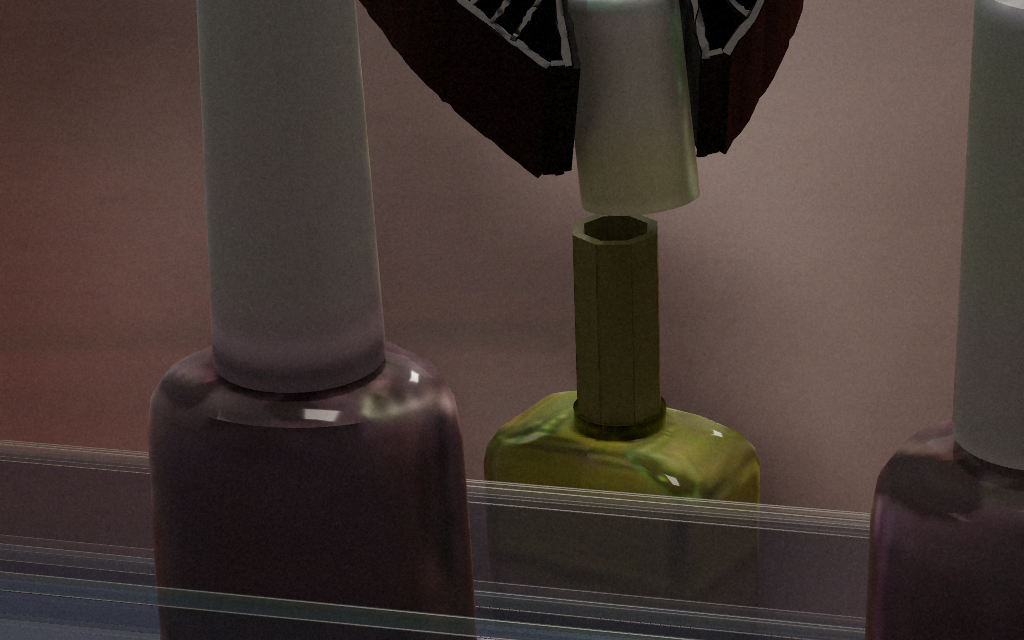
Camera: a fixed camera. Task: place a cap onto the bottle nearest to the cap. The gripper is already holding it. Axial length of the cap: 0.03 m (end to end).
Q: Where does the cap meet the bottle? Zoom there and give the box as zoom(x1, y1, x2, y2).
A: zoom(450, 0, 870, 420)
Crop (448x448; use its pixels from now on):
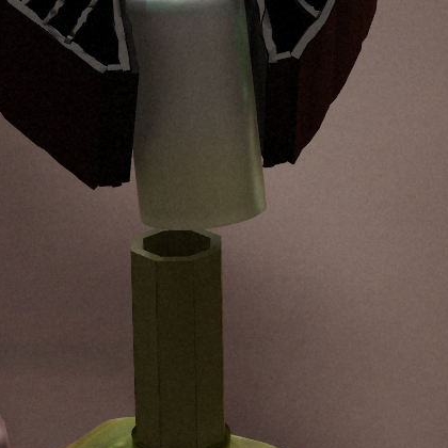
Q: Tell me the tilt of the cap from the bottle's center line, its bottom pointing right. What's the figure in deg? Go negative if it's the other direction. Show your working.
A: Bottom at (203, 211)
20 mm back along its center line: (186, 59)
If it were straight, that would be at (200, 63)
The difference has a component of 13.6 px left
At about 7.98 px/mm, that's 13.6 / 7.98 = 1.7 mm
Its tail end leans asin(1.7 / 20) = 5° that way, so its bottom points right
=> 5
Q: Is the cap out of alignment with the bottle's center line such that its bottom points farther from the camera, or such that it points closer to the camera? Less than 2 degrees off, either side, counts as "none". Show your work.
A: If it were straight, the cap would be seen about 68° from end-on
It's seen about 74° from end-on
Its tail end leans 74 - 68 = 6° farther from the camera, so its bottom points closer to the camera
=> closer
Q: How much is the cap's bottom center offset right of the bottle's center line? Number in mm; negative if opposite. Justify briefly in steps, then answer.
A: Bottom at (203, 211), bottle at (176, 243)
Gap along the axis ≈ 4.2 mm
Pushed straight on, it lands at (203, 242)
Its miss has a component of 27.3 px right
Scale that way ≈ 7.83 px/mm
Offset = 27.3 / 7.83 = 3.5 mm
=> 3.5
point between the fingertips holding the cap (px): (201, 125)
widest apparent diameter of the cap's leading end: 126 px
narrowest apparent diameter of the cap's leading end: 34 px
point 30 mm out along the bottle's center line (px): (171, 20)
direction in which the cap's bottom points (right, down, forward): [0.12, 0.95, 0.30]
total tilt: 8 degrees
